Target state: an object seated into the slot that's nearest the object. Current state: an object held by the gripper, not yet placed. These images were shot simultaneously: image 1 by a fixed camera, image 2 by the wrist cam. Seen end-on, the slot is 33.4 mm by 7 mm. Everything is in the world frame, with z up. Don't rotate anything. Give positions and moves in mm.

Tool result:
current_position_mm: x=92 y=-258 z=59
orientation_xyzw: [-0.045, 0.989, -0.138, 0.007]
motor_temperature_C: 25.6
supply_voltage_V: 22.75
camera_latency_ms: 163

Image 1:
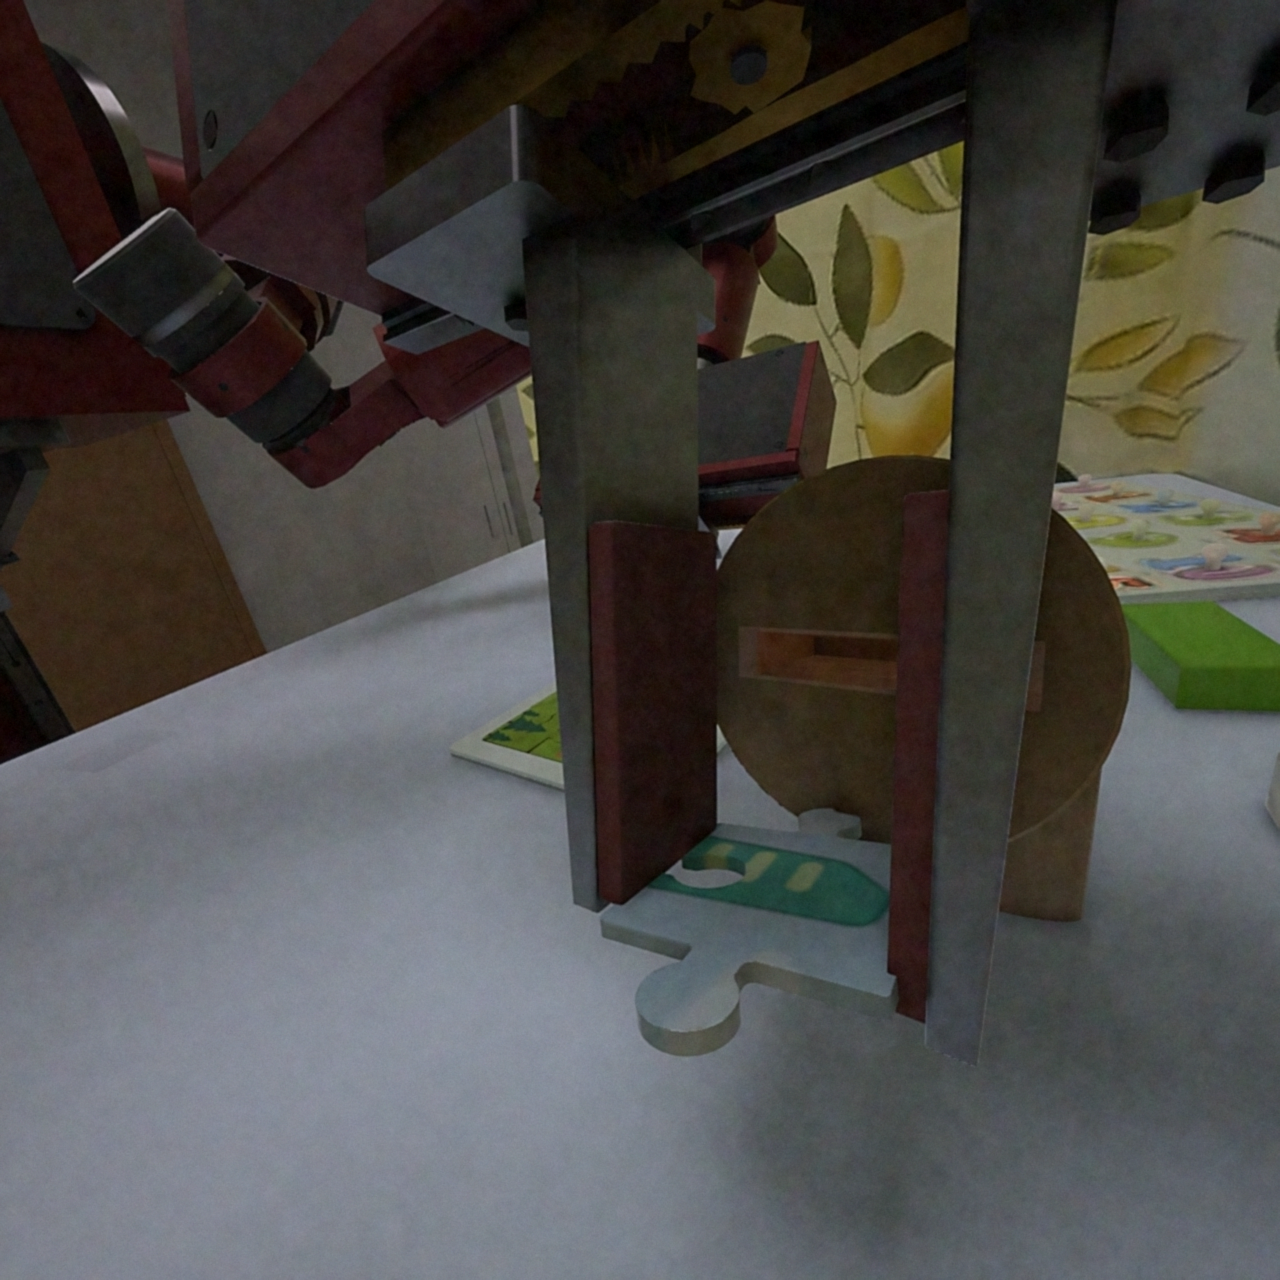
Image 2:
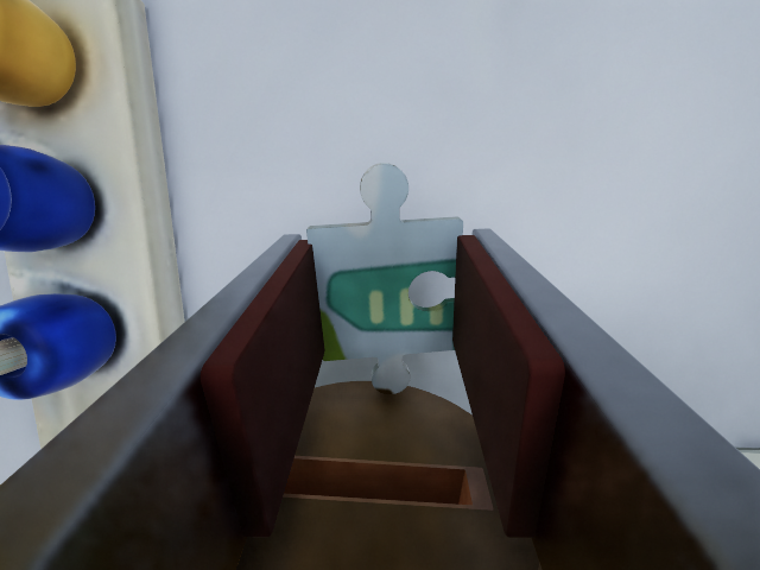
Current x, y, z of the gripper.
x=92 y=-258 z=59
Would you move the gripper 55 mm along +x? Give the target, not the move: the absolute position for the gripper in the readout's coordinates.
x=147 y=-258 z=59
